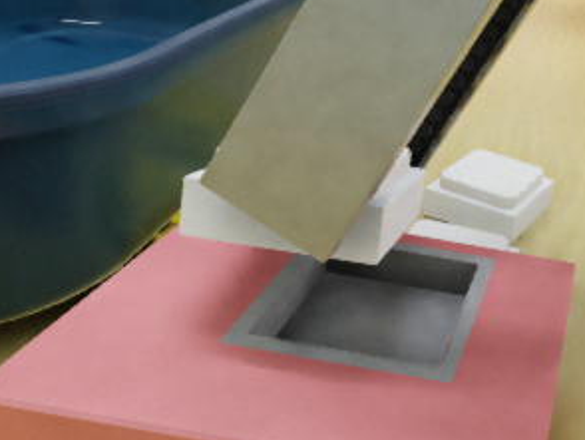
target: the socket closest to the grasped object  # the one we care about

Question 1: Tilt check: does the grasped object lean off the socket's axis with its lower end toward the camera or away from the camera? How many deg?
12.8 degrees toward
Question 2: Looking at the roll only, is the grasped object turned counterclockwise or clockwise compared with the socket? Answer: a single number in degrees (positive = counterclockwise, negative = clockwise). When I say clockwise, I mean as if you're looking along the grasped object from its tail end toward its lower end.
2.5
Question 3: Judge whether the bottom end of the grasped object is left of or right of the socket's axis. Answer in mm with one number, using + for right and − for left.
-11.3
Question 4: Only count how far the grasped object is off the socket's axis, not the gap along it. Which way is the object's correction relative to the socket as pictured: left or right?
Right
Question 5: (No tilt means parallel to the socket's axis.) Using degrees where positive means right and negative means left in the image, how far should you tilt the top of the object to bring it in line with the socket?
-4.2°
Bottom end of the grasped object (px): [313, 223]
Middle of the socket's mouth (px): [375, 295]
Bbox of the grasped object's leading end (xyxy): [177, 190, 419, 266]
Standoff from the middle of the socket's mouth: 13.5 mm
